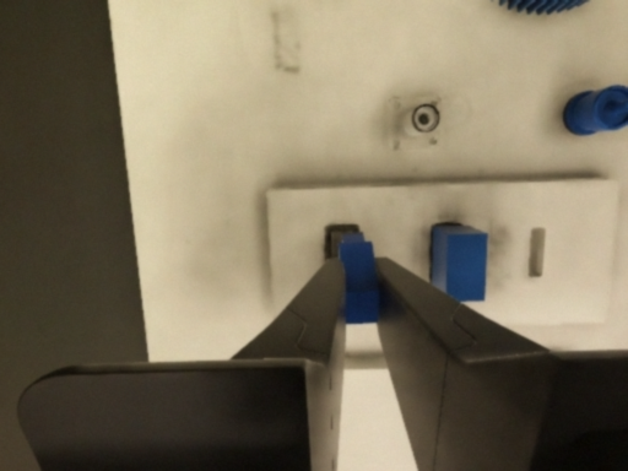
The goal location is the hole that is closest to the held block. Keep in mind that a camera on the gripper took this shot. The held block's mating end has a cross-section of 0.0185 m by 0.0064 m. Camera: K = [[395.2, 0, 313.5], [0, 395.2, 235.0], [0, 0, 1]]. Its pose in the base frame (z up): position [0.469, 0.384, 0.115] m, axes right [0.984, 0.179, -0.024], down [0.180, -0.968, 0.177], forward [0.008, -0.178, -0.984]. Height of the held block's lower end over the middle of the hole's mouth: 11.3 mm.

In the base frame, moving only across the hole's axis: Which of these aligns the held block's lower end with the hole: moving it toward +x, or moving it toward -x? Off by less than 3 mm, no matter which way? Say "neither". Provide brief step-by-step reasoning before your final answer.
Move to the right ≈ -2.8 mm, along [0.98, 0.18, 0.00]
Move toward the bottom of the picture ≈ 2.7 mm, along [0.18, -0.98, 0.00]
x: -2.8 × 0.98 + 2.7 × 0.18 = -2.3 mm
=> neither
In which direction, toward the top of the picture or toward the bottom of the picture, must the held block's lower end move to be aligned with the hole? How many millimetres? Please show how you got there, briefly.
Leading end at [353, 259], hole at [342, 259]
Gap along the axis ≈ 11.3 mm
Pushed straight in, it lands at [350, 251]
Its miss has a component of 7.6 px toward the top of the picture
Scale that way ≈ 2.85 px/mm
Offset = 7.6 / 2.85 = 2.7 mm
=> 2.7 mm down
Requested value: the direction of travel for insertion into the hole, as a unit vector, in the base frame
[0.00, 0.00, -1.00]
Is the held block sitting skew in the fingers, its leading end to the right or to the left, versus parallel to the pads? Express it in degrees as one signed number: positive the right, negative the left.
0
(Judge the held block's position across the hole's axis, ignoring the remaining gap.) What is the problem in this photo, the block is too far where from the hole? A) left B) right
B
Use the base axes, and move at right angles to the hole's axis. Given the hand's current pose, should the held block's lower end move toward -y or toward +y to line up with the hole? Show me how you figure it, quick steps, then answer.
Move to the right ≈ -2.8 mm, along [0.98, 0.18, 0.00]
Move toward the bottom of the picture ≈ 2.7 mm, along [0.18, -0.98, 0.00]
y: -2.8 × 0.18 + 2.7 × -0.98 = -3.2 mm
=> -y
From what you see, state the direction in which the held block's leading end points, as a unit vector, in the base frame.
[-0.06, 0.23, -0.97]
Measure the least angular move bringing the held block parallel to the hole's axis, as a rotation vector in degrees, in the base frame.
[-14, -3, 0]
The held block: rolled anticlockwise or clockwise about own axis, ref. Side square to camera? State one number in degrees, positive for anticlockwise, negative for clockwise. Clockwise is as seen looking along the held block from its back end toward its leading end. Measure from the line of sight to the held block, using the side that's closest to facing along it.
-7
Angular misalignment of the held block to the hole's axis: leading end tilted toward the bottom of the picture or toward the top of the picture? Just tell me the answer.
up
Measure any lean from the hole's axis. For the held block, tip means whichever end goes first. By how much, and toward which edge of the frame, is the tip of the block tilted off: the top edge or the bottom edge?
14° toward the top edge
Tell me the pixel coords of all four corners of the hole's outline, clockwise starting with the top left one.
[330, 231], [352, 230], [353, 285], [332, 286]
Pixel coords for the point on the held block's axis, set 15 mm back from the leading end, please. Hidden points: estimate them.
[357, 284]
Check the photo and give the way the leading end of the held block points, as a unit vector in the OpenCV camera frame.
[0.01, -0.41, 0.91]
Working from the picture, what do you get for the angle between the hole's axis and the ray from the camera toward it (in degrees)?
14
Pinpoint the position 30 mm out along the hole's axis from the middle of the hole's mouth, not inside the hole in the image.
[347, 285]
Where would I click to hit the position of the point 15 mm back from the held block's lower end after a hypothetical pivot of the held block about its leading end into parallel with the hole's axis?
[356, 272]
